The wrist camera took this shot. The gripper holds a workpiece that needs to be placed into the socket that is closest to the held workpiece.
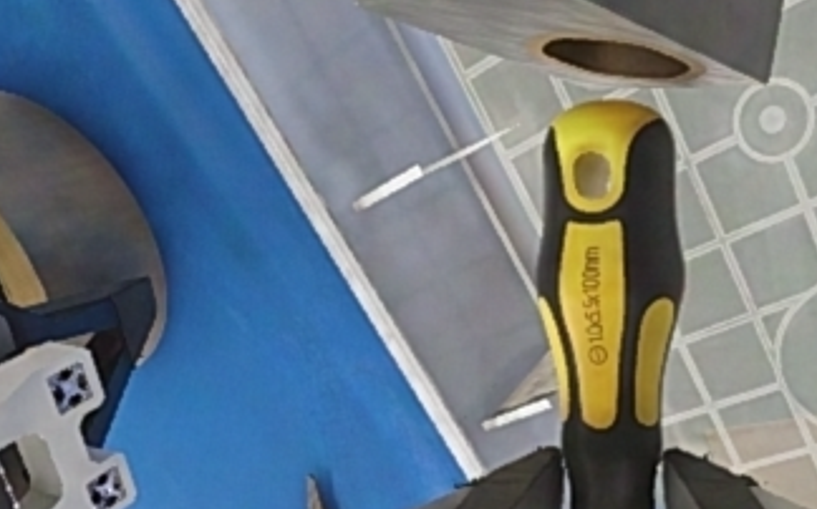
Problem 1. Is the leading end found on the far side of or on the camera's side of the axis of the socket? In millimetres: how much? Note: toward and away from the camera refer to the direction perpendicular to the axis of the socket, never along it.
camera's side, 0.3 mm
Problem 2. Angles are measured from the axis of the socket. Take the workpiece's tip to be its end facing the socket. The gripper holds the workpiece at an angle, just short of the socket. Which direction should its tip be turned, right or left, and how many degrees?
Right, 9 degrees
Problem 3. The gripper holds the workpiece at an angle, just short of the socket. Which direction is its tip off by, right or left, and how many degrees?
Left, 9 degrees
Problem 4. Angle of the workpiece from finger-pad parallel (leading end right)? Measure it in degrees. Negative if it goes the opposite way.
0
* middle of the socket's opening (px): x=615, y=60
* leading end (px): x=608, y=101
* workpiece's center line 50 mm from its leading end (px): x=610, y=379
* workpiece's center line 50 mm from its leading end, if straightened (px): x=570, y=376
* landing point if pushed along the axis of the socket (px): x=614, y=59
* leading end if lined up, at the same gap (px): x=609, y=101
